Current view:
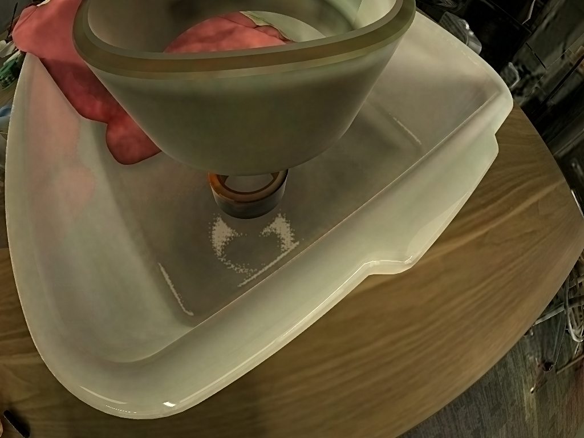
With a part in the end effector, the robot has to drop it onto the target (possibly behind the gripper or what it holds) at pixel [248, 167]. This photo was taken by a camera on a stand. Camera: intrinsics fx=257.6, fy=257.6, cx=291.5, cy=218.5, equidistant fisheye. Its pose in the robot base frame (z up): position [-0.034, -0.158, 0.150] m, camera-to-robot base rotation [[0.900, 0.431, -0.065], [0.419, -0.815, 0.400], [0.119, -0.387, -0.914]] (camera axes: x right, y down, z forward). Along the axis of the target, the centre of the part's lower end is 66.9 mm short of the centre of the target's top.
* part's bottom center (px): (246, 67)
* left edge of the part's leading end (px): (136, 84)
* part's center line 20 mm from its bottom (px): (242, 27)
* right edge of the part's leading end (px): (359, 69)
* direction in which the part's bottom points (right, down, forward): [-0.09, 0.16, 0.98]
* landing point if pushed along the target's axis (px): (248, 167)
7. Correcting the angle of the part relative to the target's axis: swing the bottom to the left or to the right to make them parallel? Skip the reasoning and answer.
left
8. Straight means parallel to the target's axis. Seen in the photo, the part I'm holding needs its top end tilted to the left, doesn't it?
No
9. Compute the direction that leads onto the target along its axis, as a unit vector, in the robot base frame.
[0.00, 0.00, -1.00]
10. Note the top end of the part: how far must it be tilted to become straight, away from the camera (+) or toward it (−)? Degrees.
14°
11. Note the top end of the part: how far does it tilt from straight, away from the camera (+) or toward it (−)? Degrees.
-14°
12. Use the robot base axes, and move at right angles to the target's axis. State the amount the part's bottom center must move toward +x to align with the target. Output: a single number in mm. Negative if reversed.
-0.1
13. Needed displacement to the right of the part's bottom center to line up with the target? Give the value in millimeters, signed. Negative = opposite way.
0.1
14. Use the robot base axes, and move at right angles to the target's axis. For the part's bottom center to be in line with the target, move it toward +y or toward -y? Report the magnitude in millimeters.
0.4 mm +y
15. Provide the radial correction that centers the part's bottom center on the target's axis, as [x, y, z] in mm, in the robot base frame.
[-0.1, 0.4, 0.0]
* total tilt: 14 degrees
